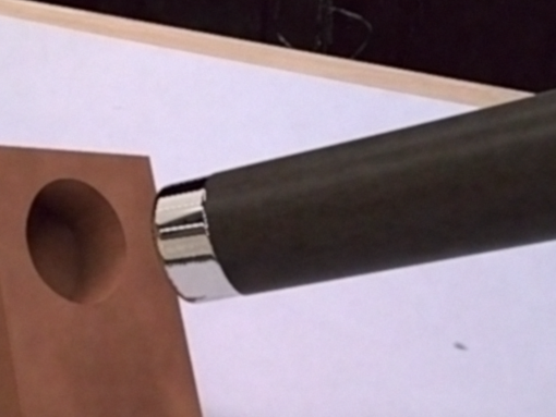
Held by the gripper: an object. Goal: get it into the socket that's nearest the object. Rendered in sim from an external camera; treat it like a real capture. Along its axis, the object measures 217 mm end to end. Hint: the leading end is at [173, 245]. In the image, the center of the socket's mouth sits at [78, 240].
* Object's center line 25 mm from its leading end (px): [331, 207]
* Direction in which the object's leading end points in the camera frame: [-0.91, 0.24, 0.35]
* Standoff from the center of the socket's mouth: 16.8 mm
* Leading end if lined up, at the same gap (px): [149, 210]
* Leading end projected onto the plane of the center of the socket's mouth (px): [101, 272]

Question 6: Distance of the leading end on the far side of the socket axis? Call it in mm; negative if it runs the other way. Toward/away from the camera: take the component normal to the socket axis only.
2.2

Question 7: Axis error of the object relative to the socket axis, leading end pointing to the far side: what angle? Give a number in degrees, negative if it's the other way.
-19

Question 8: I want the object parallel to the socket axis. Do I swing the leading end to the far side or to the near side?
Far side

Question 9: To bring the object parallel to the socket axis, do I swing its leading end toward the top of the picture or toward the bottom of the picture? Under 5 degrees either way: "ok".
Down
